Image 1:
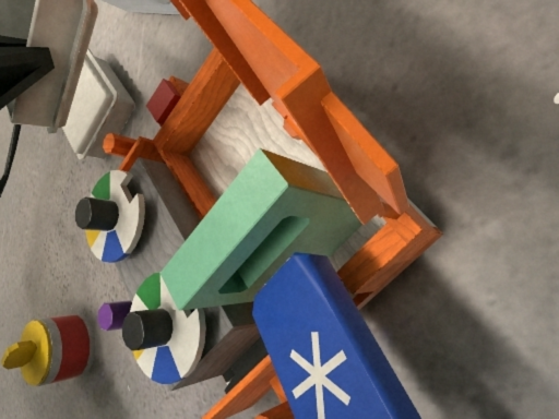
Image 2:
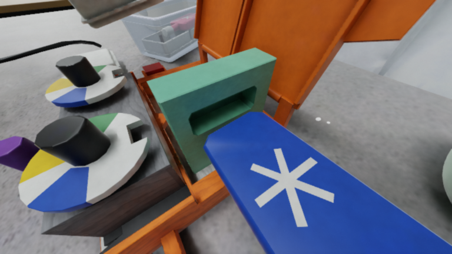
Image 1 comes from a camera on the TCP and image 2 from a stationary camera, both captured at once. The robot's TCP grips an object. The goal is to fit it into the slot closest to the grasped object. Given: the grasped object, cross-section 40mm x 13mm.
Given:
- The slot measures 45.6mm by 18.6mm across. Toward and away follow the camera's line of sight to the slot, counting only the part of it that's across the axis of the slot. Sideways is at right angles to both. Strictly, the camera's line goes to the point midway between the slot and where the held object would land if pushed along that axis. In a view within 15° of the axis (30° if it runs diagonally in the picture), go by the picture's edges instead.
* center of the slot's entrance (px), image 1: (263, 257)
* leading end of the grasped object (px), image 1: (282, 274)
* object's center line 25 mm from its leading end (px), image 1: (309, 329)
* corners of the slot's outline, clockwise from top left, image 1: (286, 214), (313, 219), (245, 291), (214, 294)
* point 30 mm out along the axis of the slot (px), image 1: (306, 320)
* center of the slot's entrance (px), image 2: (226, 110)
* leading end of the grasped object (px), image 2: (230, 128)
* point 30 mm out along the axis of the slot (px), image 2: (261, 146)
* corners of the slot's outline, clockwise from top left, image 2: (187, 115), (257, 84), (253, 107), (194, 137)
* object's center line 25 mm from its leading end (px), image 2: (257, 157)
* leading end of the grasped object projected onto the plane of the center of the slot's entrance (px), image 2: (223, 120)
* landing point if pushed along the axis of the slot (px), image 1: (272, 260)

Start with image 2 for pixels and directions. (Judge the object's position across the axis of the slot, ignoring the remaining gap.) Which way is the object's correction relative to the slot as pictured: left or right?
Right

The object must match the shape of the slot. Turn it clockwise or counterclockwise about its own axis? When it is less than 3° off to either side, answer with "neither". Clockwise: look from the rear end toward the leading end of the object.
clockwise

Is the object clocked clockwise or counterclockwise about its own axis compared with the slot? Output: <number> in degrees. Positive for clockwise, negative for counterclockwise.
-7

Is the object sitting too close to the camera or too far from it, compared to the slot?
Too far

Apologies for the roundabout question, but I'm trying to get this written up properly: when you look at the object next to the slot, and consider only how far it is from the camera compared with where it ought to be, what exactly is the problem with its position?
It's too far from the camera

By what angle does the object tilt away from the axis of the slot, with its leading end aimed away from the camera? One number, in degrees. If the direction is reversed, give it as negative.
9

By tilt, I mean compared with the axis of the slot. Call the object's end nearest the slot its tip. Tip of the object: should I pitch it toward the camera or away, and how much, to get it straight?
Toward, 9°
